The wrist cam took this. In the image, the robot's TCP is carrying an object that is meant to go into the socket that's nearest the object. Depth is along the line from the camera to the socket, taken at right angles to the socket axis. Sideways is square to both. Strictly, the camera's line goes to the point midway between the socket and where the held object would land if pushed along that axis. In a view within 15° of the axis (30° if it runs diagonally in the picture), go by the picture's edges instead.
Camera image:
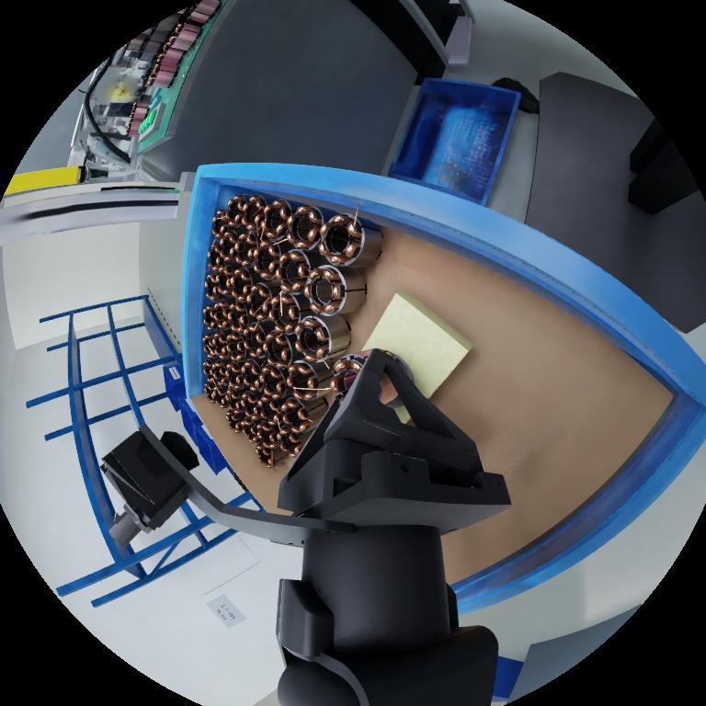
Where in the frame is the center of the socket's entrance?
(386, 380)
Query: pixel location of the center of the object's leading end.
(382, 374)
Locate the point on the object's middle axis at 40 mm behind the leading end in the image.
(343, 389)
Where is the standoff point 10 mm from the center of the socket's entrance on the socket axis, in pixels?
(379, 385)
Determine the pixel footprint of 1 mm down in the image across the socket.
1.4
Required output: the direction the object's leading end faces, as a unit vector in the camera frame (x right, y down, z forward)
[0.64, -0.15, 0.75]
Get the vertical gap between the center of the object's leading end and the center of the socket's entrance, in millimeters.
7 mm
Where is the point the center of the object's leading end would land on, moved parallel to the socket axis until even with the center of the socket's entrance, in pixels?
(387, 371)
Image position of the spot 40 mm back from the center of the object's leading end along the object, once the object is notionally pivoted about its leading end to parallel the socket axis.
(347, 395)
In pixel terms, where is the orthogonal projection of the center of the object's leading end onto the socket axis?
(381, 383)
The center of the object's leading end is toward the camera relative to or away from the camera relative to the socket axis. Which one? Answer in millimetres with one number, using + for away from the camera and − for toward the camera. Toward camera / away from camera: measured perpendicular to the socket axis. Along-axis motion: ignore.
-5
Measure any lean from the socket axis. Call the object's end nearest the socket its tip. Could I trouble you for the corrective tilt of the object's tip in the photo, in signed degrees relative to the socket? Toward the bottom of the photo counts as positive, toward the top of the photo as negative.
-6°
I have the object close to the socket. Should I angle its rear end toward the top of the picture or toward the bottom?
Bottom
